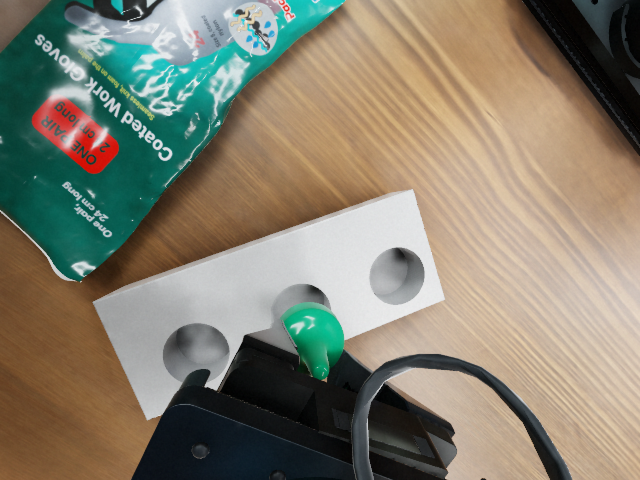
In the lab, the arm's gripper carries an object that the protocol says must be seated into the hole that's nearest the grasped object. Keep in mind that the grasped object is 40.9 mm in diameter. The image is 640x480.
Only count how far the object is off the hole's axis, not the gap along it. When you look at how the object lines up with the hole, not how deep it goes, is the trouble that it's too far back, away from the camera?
Yes

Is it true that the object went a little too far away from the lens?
Yes

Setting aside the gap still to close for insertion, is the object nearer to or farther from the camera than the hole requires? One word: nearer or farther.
farther
